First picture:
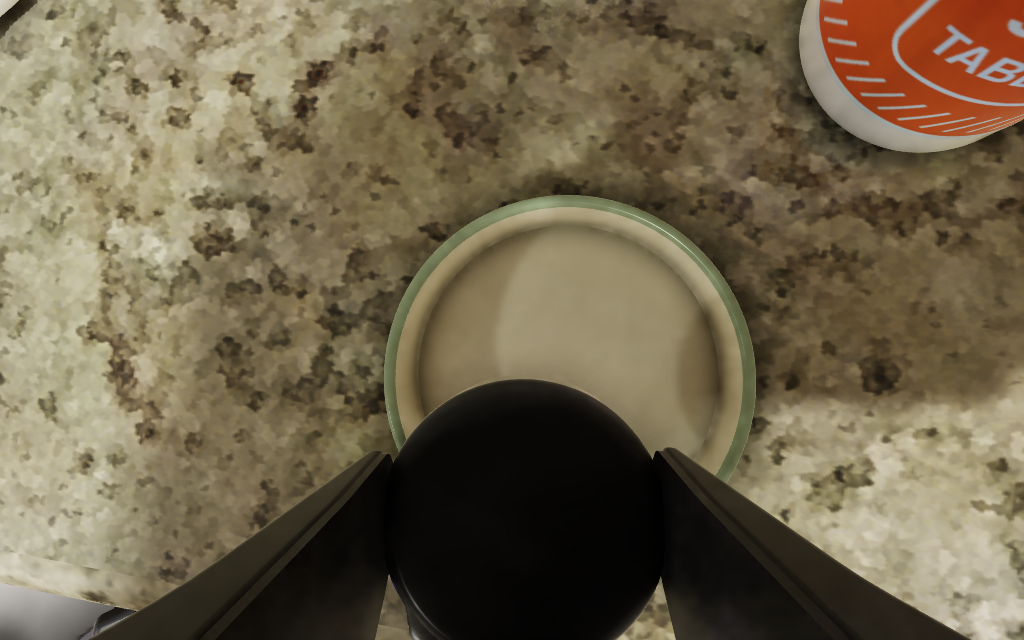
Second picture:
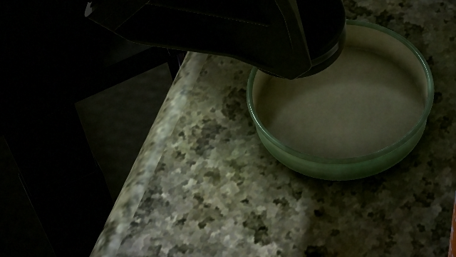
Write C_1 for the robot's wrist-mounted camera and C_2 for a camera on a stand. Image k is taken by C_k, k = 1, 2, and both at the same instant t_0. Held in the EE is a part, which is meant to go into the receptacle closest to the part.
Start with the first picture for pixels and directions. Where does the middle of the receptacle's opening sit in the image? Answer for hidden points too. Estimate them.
[563, 379]
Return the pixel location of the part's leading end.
[524, 498]
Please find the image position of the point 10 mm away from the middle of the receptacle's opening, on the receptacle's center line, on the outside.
[562, 383]
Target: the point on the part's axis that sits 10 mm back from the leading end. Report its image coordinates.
[523, 518]
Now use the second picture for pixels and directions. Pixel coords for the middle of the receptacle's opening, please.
[339, 86]
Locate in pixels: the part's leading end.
[294, 37]
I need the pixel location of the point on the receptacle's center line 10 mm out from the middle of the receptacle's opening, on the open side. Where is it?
[338, 69]
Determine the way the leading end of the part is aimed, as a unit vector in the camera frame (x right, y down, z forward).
[0.12, 0.56, 0.82]
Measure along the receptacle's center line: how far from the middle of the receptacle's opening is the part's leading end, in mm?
20 mm
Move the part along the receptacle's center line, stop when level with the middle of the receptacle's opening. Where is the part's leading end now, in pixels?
[296, 71]
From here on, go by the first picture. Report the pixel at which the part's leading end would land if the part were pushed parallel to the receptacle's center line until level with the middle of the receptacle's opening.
[532, 469]
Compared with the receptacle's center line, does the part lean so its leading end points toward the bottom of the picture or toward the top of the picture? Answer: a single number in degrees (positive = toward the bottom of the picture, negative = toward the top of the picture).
0
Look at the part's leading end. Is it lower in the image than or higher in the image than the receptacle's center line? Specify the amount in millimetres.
18 mm lower
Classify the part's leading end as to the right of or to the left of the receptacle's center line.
left
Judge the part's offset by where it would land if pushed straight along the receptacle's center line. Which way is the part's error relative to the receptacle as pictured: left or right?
Left
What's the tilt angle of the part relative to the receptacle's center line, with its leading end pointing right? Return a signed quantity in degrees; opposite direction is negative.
-4
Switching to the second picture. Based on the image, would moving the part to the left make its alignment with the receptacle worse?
Yes
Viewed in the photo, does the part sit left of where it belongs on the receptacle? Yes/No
Yes
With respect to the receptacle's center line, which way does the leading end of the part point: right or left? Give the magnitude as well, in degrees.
1 degree right
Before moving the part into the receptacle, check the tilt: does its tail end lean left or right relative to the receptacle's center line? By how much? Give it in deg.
1 degree left
